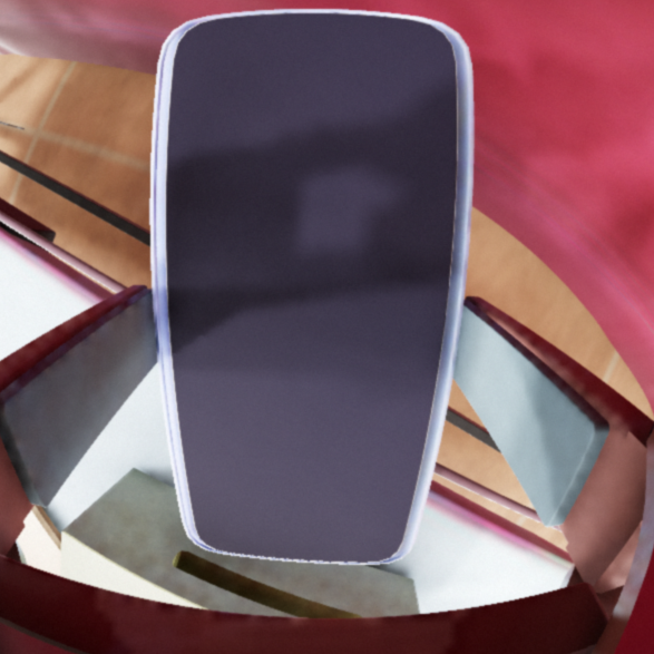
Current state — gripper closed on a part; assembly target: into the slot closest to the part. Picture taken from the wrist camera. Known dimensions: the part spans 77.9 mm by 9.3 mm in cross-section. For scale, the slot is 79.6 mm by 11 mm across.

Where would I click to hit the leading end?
x=297, y=555
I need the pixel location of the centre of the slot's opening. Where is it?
x=271, y=597
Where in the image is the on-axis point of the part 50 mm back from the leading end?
x=301, y=434
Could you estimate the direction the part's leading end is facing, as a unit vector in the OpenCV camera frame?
[-0.03, 0.95, 0.31]
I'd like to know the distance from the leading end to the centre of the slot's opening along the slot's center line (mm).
25.4 mm
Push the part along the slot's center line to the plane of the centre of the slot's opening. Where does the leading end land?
x=273, y=597
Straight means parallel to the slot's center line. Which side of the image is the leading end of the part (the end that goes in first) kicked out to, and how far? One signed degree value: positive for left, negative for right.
-17°
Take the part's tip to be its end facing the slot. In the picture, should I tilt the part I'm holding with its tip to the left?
Yes
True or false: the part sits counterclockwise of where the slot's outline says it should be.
True.
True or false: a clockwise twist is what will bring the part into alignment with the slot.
True
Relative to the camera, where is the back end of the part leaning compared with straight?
Toward the camera
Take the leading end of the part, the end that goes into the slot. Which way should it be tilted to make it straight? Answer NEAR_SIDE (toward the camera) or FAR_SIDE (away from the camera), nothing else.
NEAR_SIDE
